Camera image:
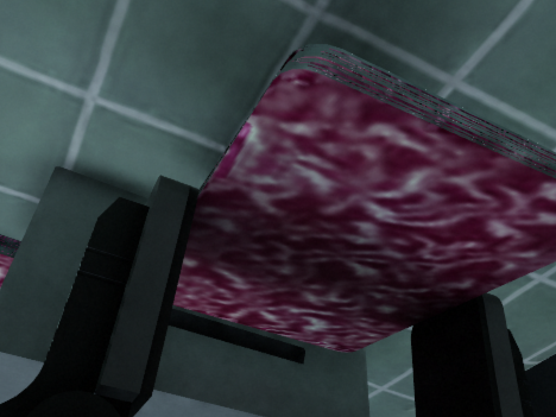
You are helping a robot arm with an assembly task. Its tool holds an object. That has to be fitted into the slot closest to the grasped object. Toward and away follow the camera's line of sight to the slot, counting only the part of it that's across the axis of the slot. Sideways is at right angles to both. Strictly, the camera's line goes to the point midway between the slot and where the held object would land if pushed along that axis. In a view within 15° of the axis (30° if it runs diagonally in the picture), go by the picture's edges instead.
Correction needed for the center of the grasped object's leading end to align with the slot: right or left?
Left
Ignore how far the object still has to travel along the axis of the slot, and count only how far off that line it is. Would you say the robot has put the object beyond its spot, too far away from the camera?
No
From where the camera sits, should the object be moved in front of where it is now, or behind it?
behind
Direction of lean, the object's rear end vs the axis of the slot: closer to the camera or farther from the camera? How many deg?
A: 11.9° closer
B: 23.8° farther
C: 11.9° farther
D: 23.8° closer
A
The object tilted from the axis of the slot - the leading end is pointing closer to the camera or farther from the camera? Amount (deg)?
Farther, 11.9°
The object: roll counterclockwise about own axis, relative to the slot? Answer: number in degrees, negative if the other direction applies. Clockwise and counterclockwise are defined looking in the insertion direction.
-0.3
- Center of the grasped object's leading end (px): [247, 318]
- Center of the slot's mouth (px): [209, 328]
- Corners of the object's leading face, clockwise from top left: [145, 281], [343, 339], [342, 353], [141, 296]
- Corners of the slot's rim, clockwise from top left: [103, 287], [305, 348], [305, 364], [98, 304]
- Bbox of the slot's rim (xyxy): [98, 287, 305, 364]
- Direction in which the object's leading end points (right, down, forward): [-0.44, 0.43, 0.79]
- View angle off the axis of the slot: 34.8°
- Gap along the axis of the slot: 15.7 mm
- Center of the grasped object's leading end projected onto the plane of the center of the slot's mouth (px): [222, 344]
